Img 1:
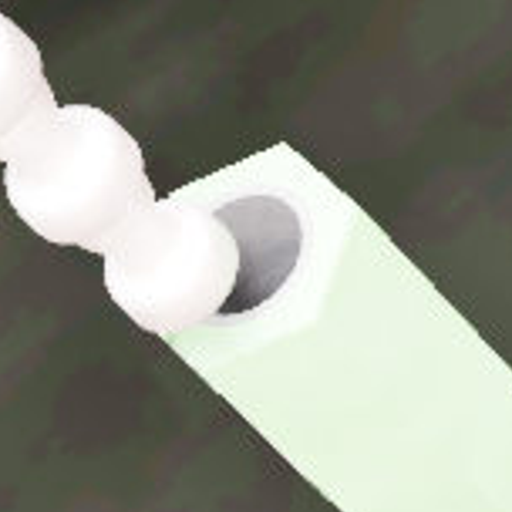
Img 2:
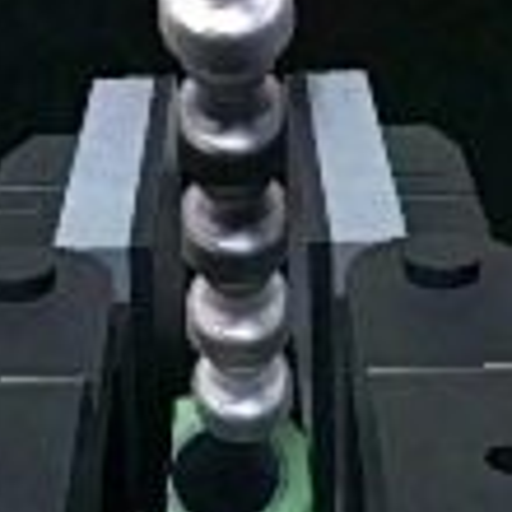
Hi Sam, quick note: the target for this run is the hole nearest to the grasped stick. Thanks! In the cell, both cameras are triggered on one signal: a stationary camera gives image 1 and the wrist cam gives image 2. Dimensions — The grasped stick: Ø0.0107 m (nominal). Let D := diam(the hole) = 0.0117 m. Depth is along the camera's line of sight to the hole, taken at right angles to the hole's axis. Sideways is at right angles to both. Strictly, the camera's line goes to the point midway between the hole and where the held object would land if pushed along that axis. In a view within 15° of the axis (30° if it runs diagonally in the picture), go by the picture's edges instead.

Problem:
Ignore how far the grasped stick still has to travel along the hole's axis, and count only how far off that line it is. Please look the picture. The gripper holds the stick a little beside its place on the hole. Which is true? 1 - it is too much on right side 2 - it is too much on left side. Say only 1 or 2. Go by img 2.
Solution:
1

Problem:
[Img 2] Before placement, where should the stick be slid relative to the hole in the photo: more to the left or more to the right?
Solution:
It should be slid more to the left.

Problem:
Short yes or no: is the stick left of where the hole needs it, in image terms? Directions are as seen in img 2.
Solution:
No

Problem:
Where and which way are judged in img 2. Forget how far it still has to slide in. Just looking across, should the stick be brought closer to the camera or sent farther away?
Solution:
closer
